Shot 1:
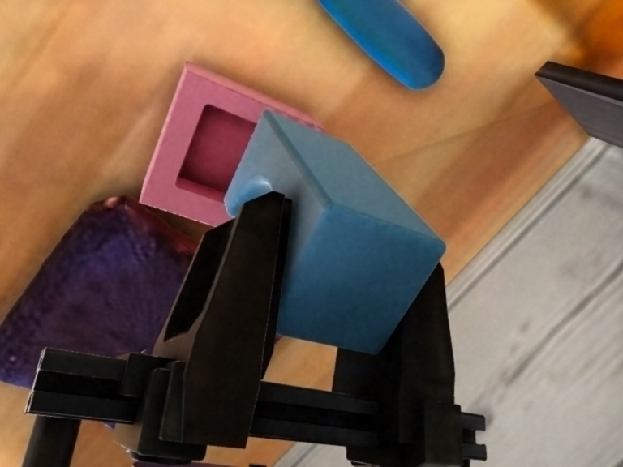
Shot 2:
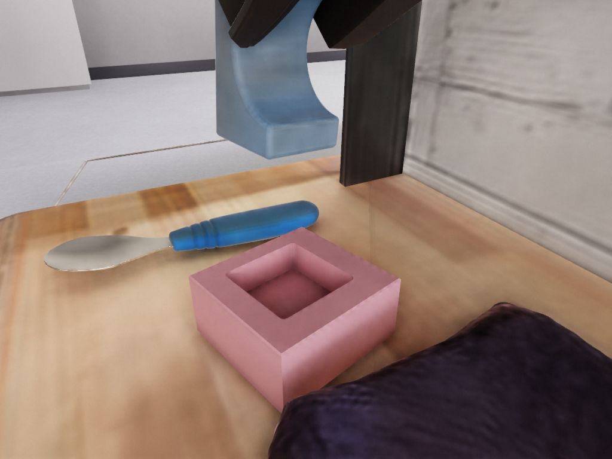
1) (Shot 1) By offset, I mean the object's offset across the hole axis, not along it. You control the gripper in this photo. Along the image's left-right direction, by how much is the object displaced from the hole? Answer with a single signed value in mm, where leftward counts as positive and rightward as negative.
-16.1 mm

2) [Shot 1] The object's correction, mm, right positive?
-16.1 mm

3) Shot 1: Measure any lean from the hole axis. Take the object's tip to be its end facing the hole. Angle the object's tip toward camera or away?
away

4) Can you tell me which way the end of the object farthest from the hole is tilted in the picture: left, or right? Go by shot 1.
Right

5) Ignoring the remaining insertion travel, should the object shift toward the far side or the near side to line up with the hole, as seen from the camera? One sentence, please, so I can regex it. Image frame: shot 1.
It should shift toward the far side.

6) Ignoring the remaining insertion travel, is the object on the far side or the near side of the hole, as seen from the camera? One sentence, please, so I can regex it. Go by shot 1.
It is on the near side.

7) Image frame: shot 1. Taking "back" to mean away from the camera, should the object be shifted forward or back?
back
